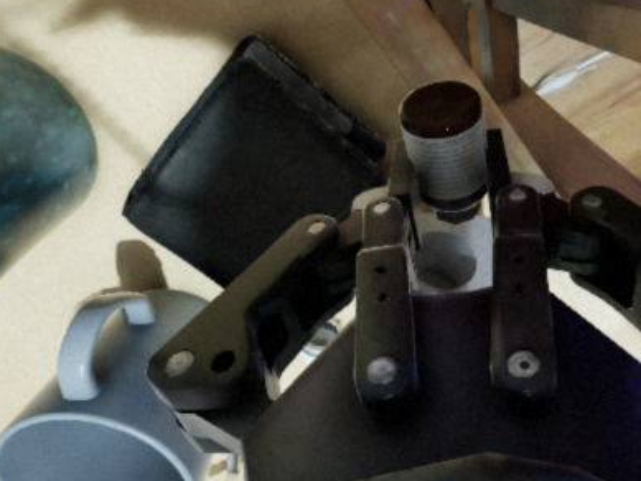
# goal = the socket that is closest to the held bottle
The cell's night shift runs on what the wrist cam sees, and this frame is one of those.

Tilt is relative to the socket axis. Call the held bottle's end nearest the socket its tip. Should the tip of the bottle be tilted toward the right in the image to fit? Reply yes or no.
no

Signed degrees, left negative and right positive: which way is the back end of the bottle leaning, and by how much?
-17°

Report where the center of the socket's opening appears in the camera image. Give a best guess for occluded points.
(442, 259)

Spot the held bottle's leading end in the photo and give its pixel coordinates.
(456, 206)

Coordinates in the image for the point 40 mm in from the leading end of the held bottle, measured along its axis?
(442, 120)

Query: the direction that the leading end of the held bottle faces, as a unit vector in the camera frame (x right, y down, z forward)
[0.18, 0.73, 0.66]

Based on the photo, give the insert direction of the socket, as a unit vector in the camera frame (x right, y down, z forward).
[-0.12, 0.70, 0.70]

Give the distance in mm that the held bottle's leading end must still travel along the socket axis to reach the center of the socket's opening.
33 mm

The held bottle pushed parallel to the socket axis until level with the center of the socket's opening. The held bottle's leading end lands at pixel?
(441, 258)
